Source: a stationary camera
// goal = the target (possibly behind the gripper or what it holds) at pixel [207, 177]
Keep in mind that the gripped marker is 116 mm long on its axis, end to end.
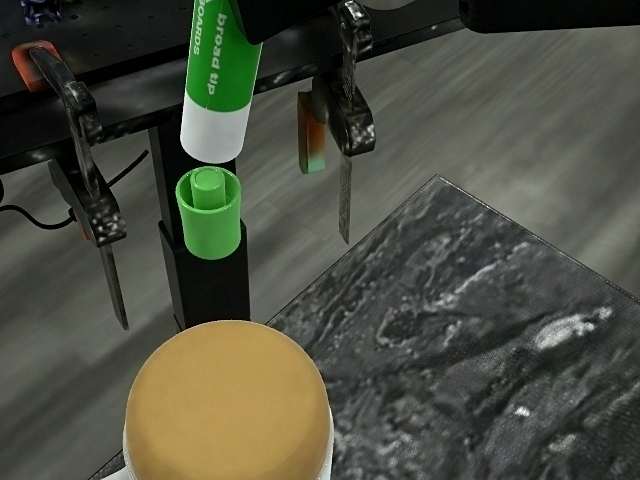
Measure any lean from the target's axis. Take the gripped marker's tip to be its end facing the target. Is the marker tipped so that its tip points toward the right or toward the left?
Its tip points toward the left.
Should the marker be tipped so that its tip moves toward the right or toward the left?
Its tip should move toward the right.
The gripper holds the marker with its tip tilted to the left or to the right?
The tip is tilted to the left.
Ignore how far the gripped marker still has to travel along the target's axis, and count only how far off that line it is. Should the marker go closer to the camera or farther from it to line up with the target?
Closer
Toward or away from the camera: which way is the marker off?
Away from the camera
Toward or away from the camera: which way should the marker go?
Toward the camera
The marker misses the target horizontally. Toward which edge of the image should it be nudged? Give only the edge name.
left
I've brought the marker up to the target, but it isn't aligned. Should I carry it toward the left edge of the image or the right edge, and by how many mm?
The left edge, 1.8 mm
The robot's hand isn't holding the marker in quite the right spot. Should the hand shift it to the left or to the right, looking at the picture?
It should shift it to the left.
